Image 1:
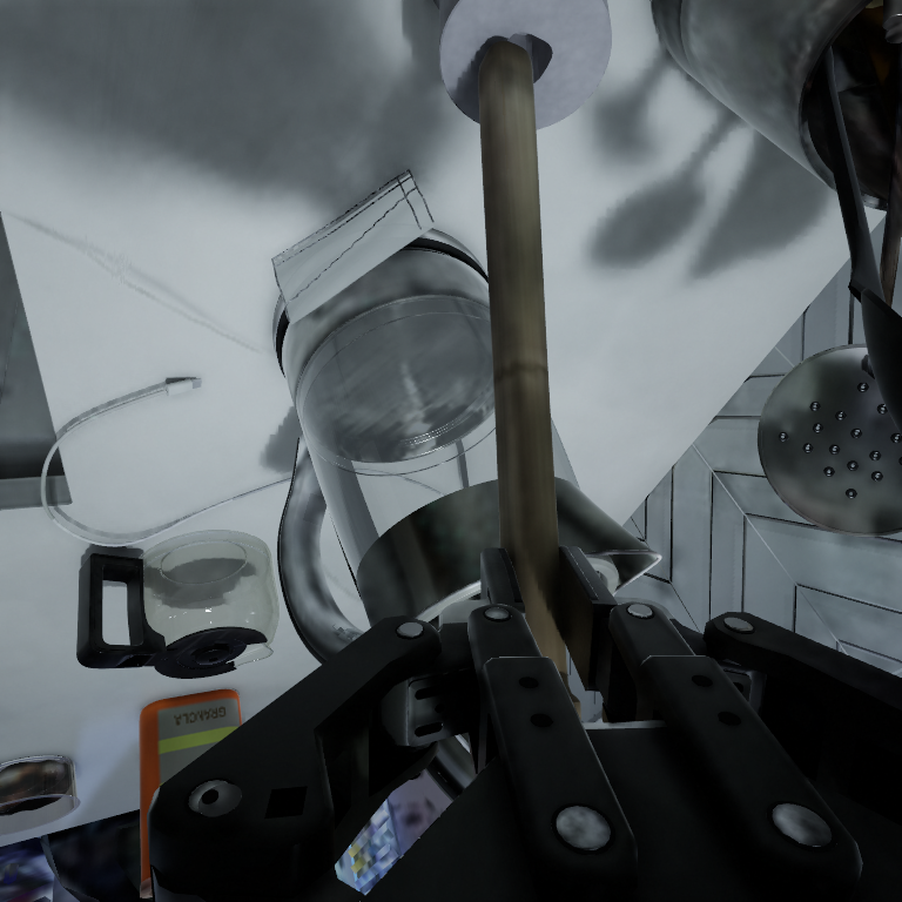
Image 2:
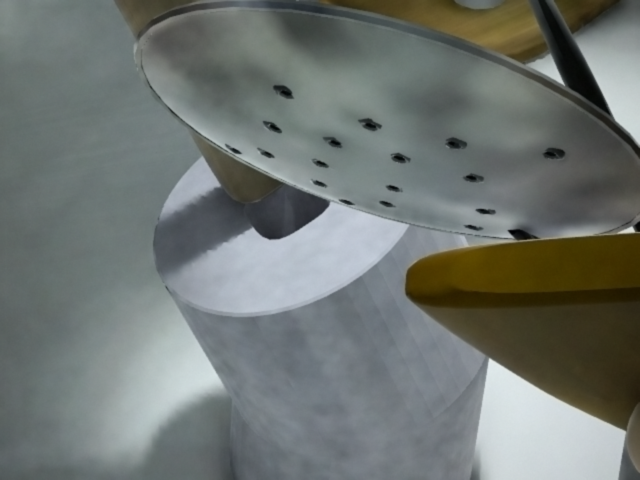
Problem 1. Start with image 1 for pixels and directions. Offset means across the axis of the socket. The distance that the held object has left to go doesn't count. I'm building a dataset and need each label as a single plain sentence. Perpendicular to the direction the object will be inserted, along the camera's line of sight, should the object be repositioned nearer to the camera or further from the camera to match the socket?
It should be repositioned further from the camera.
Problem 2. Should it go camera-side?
No.
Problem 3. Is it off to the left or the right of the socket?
left
